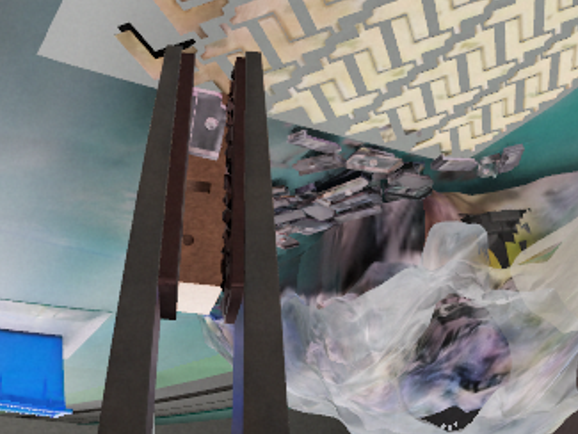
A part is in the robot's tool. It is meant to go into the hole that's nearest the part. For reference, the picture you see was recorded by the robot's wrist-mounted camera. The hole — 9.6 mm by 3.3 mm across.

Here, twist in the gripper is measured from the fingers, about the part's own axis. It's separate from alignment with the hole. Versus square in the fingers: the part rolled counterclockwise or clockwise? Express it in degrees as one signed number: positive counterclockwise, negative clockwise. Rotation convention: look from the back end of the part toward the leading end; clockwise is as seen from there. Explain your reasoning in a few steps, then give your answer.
Across its leading end, its midline runs from [184, 149] to [218, 156]
Square in the fingers, that would run from [183, 151] to [218, 155]
So it's rolled about 8° clockwise
So: -8

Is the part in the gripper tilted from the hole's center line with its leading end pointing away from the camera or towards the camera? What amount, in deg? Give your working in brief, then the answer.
Leading end at [201, 153]
20 mm back along its center line: [211, 98]
If it were straight, that would be at [210, 111]
The difference has a component of 13.6 px away from the camera
At about 3.61 px/mm, that's 13.6 / 3.61 = 3.8 mm
Its back end leans asin(3.8 / 20) = 11° that way, so its leading end points towards the camera
So: 11 degrees towards

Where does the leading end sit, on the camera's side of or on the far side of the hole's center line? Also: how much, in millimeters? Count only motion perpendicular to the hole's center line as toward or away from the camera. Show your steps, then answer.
Leading end at [201, 153], hole at [193, 185]
Gap along the axis ≈ 15.2 mm
Pushed straight in, it lands at [195, 179]
Its miss has a component of 6.8 px away from the camera
Scale that way ≈ 3.22 px/mm
Offset = 6.8 / 3.22 = 2.1 mm
So: 2.1 mm to the far side
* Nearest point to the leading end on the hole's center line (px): [199, 160]
